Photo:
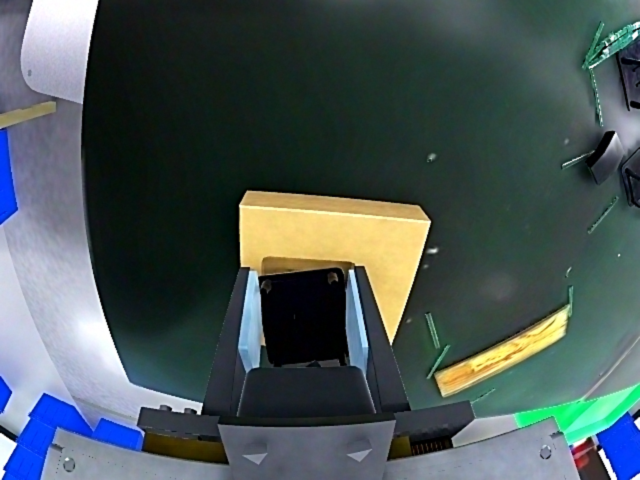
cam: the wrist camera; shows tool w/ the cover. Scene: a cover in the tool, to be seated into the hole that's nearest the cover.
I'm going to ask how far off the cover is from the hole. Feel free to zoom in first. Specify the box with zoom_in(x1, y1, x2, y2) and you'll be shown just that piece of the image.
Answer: zoom_in(200, 240, 400, 440)
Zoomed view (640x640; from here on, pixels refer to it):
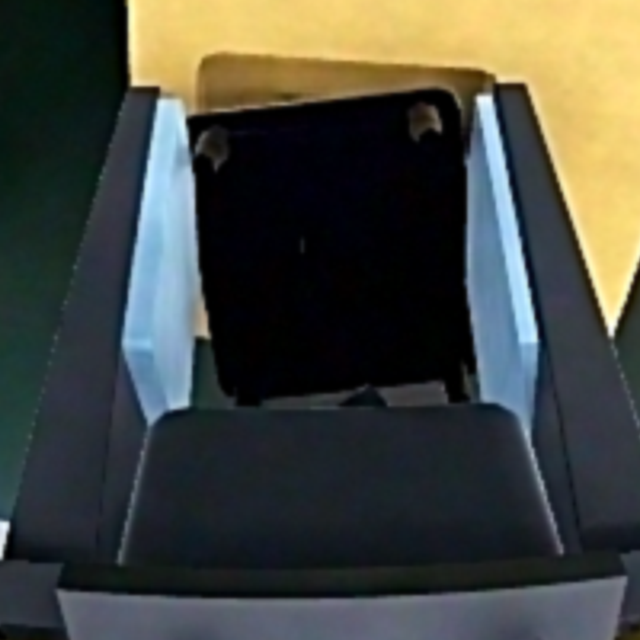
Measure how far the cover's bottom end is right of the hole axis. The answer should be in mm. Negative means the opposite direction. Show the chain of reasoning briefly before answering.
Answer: Leading end at (334, 247), hole at (338, 191)
Gap along the axis ≈ 10.6 mm
Pushed straight in, it lands at (335, 200)
Its miss has a component of 2.6 px left
Scale that way ≈ 6.62 px/mm
Offset = 2.6 / 6.62 = 0.4 mm
Answer: -0.4
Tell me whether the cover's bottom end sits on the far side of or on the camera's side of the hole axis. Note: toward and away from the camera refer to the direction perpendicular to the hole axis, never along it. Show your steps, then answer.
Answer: Leading end at (334, 247), hole at (338, 191)
Gap along the axis ≈ 10.6 mm
Pushed straight in, it lands at (335, 200)
Its miss has a component of 9.1 px away from the camera
Scale that way ≈ 5.02 px/mm
Offset = 9.1 / 5.02 = 1.8 mm
Answer: Far side
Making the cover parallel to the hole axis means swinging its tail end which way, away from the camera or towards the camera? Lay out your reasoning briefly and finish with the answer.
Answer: Leading end at (334, 247)
10 mm back along its center line: (334, 271)
If it were straight, that would be at (333, 297)
The difference has a component of 21.7 px towards the camera
At about 5.15 px/mm, that's 21.7 / 5.15 = 4.2 mm
Its tail end leans asin(4.2 / 10) = 25° that way, so its leading end points away from the camera
Answer: Away
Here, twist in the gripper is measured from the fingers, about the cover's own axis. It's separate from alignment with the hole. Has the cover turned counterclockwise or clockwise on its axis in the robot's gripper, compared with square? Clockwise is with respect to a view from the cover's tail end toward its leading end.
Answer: Counterclockwise
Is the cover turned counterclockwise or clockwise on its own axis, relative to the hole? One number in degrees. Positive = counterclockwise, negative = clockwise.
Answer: 11
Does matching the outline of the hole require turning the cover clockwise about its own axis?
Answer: Yes
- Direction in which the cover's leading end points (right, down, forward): [-0.04, -0.07, 1.00]
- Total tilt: 25°
